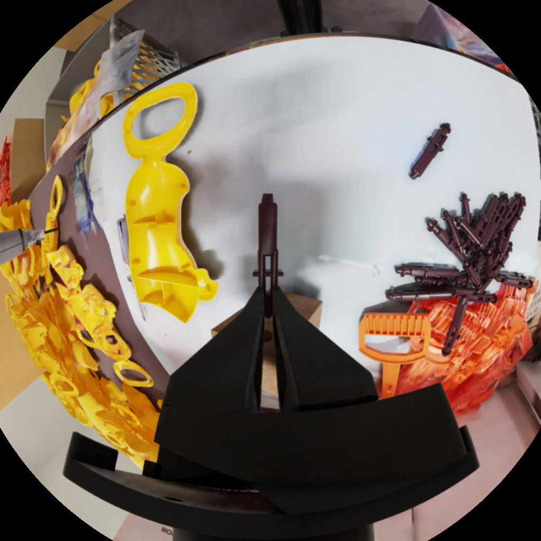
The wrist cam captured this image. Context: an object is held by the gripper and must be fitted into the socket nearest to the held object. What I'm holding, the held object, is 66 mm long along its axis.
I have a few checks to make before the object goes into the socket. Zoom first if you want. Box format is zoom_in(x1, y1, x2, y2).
zoom_in(190, 250, 330, 390)
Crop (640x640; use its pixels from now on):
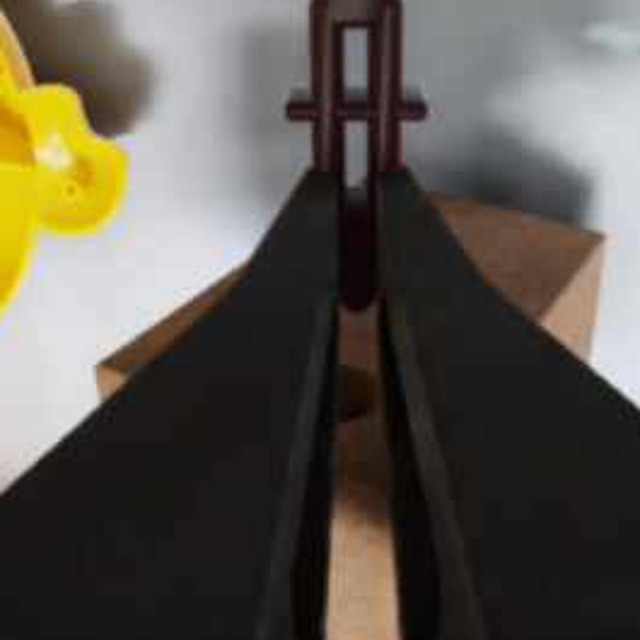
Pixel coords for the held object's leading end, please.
(357, 309)
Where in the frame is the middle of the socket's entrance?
(334, 392)
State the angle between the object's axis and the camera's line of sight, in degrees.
57°
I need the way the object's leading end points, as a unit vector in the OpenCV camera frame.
[0.00, 0.94, 0.35]
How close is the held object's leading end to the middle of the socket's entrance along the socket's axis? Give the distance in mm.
15 mm
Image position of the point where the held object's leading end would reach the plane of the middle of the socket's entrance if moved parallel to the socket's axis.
(356, 405)
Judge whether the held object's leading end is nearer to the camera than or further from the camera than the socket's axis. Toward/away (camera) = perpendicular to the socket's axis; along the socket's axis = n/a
nearer
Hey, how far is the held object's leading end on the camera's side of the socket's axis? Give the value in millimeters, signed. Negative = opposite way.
3
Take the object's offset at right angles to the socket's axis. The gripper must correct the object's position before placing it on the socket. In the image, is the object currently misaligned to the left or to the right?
To the right
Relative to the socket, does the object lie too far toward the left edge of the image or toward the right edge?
It lies too far toward the right edge.
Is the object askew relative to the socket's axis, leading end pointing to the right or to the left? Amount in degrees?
right, 1°
